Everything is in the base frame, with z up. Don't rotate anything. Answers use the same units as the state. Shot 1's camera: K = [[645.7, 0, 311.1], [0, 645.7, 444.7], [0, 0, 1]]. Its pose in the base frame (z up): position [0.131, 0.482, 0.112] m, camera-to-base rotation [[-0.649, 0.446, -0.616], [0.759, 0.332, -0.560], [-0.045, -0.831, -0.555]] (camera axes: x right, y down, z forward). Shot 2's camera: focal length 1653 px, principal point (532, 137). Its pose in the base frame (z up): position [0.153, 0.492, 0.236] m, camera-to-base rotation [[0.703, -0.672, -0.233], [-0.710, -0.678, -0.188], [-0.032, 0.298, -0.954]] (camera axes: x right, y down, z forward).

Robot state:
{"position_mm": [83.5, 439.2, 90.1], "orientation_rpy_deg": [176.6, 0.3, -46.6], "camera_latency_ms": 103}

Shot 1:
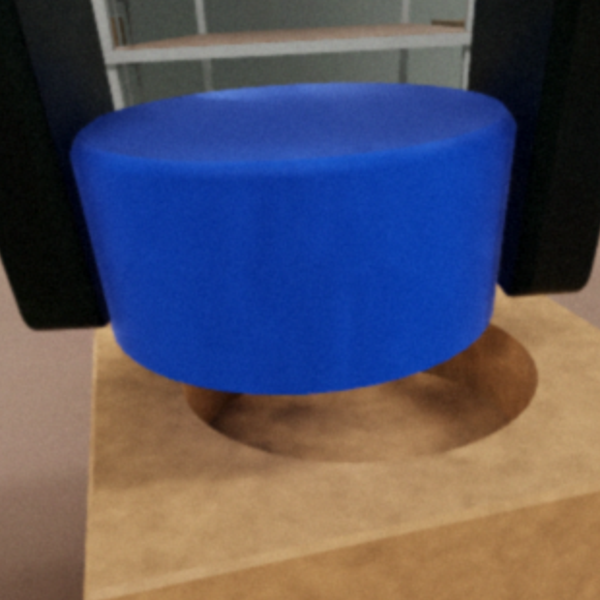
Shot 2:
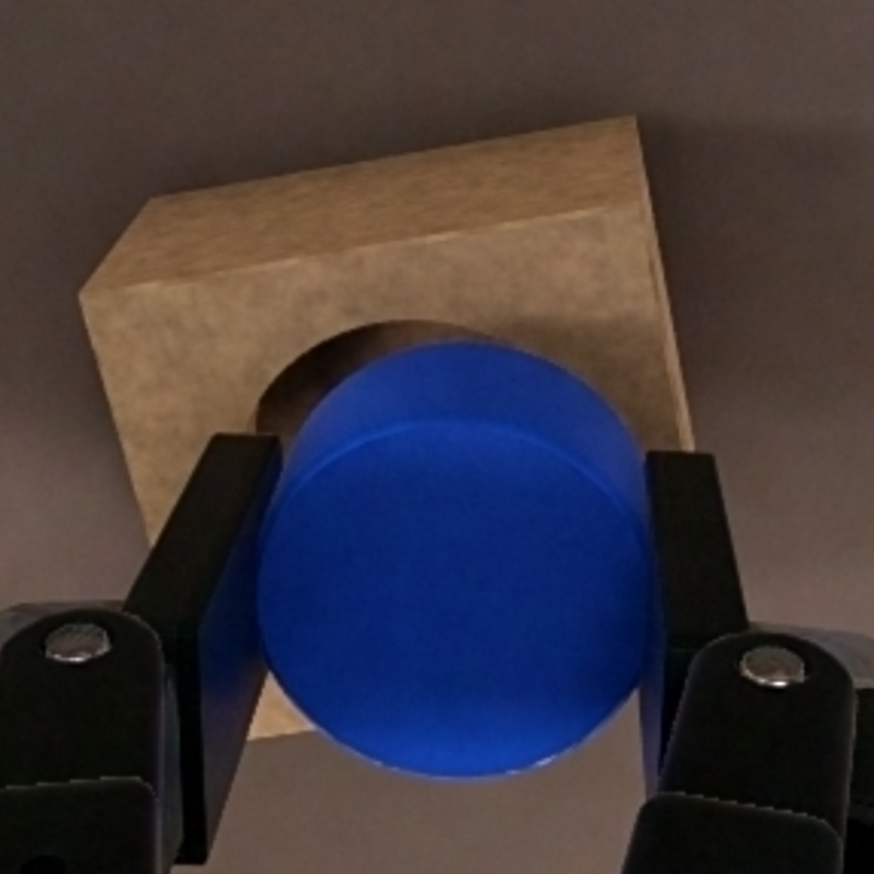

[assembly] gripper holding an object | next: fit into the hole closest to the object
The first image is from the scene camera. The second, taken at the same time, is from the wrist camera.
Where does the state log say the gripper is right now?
[83.5, 439.2, 90.1]
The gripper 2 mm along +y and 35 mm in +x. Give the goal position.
[118.5, 441.2, 90.1]
